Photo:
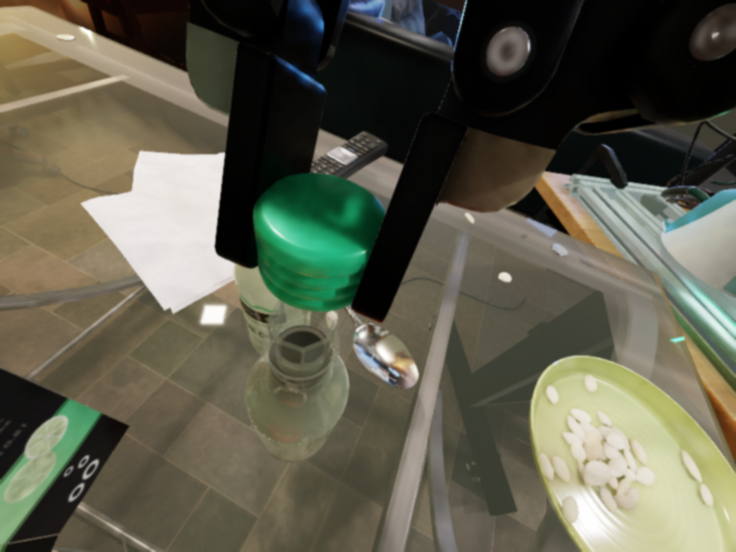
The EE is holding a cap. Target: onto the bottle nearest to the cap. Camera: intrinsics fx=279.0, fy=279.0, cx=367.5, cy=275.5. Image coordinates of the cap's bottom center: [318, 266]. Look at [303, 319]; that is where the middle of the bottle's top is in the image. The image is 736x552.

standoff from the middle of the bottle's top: 24.0 mm
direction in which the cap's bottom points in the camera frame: [-0.21, 0.61, 0.76]
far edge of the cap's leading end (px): [321, 228]
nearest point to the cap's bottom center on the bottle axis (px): [307, 268]
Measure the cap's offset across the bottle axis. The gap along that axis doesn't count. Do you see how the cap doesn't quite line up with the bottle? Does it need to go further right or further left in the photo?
It needs to go further left.
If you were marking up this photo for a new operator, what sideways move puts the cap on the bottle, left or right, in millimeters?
Left, 2.5 mm
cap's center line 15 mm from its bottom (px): [324, 216]
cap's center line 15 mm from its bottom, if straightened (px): [324, 217]
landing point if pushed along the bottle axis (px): [312, 316]
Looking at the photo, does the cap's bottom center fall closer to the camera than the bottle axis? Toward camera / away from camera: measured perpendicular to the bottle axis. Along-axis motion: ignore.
no
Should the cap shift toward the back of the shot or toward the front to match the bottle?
Toward the front
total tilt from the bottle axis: 1°
